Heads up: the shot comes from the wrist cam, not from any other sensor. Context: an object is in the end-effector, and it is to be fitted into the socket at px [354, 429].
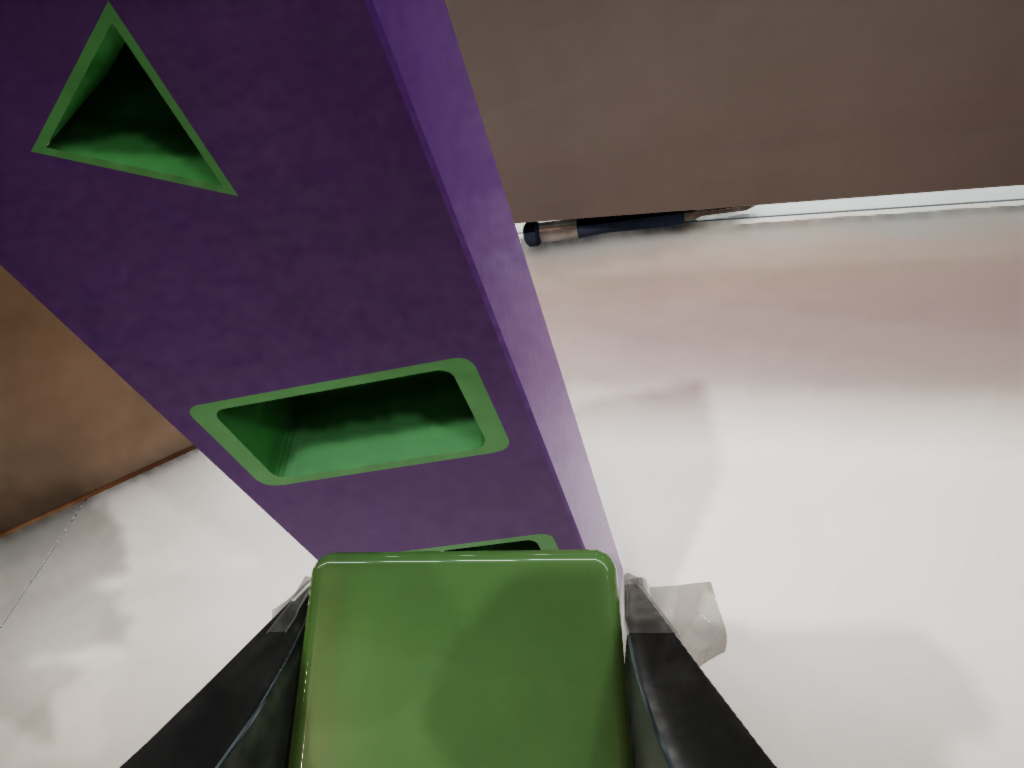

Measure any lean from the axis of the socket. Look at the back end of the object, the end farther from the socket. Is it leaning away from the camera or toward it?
Away

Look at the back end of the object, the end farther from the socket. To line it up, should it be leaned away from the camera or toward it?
Toward it

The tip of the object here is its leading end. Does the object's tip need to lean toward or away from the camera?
It needs to lean away from the camera.

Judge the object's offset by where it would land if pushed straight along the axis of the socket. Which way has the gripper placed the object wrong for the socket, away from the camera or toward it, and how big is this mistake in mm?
Toward the camera, 7 mm.

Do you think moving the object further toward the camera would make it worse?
Yes

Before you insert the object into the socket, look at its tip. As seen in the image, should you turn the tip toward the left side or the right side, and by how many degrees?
The right side, 3 degrees

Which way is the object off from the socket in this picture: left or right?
right

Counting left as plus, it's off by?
-22 mm
